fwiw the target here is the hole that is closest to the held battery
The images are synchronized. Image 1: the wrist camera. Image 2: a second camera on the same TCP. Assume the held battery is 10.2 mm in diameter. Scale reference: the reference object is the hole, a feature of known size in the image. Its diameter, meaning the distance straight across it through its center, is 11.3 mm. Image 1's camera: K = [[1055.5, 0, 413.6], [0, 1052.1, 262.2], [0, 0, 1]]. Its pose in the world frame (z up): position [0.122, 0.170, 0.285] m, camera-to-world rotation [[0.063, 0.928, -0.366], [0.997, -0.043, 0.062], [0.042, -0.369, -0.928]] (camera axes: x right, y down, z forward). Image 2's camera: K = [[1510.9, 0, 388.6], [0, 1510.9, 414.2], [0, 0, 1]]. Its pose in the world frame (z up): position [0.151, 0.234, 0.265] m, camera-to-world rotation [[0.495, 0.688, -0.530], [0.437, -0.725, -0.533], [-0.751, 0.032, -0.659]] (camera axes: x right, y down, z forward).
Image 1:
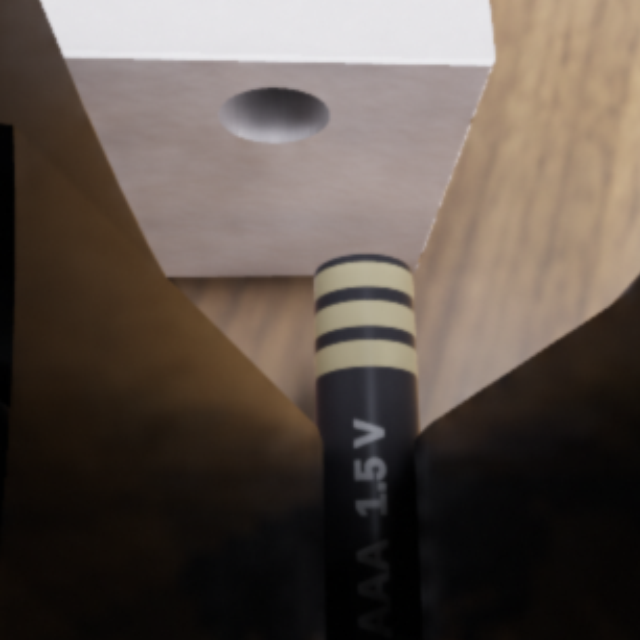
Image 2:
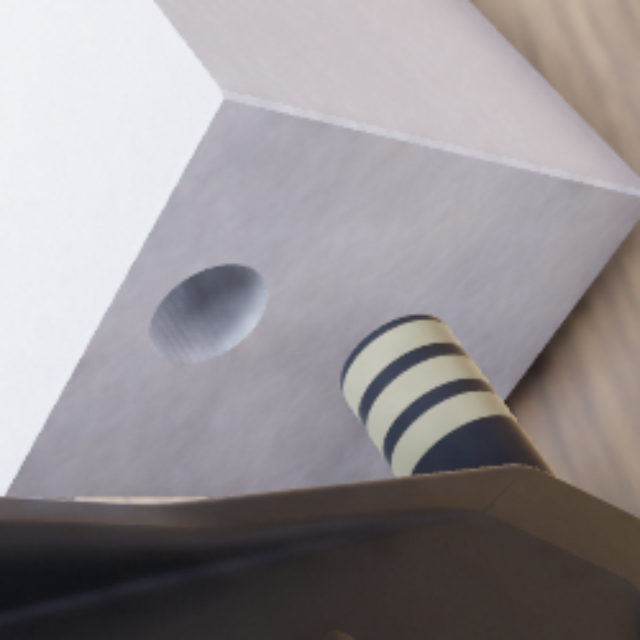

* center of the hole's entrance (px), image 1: [274, 116]
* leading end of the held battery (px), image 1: [362, 262]
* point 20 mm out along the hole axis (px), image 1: [277, 299]
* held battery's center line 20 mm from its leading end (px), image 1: [368, 452]
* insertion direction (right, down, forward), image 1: [-0.06, -0.93, 0.37]
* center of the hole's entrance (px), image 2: [209, 314]
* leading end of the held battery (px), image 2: [387, 349]
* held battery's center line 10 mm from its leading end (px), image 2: [447, 436]
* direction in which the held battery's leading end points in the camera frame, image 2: [-0.47, -0.70, 0.54]
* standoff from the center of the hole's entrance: 14 mm
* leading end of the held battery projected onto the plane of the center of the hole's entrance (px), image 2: [307, 242]
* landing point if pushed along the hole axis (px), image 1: [357, 143]
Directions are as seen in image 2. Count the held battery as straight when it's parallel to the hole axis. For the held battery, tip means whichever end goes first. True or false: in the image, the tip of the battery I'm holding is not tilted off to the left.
True
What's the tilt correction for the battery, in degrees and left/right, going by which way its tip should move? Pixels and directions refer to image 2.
2° left
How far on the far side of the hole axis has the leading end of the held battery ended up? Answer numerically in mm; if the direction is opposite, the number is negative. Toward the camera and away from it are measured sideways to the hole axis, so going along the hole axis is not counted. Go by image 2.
0
